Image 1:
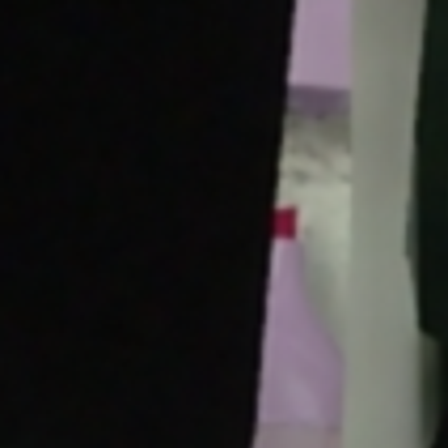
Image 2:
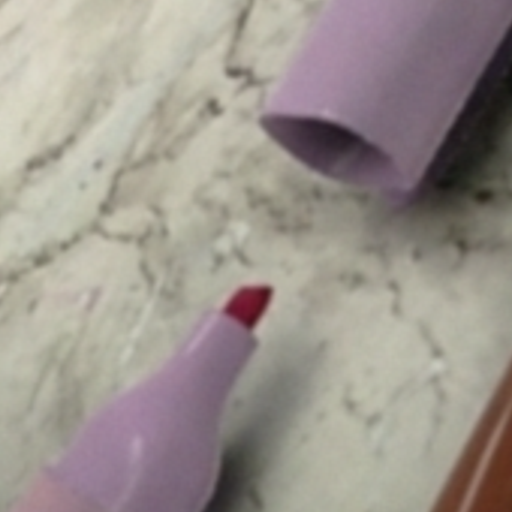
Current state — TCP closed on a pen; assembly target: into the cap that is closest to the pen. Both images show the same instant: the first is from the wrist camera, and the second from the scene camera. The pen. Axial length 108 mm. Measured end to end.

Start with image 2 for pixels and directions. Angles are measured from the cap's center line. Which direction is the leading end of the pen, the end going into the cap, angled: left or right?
right
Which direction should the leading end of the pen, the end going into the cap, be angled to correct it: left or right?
left
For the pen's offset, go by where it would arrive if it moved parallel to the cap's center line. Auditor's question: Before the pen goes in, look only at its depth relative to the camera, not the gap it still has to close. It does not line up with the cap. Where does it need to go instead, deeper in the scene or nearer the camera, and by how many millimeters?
Nearer the camera, 5 mm
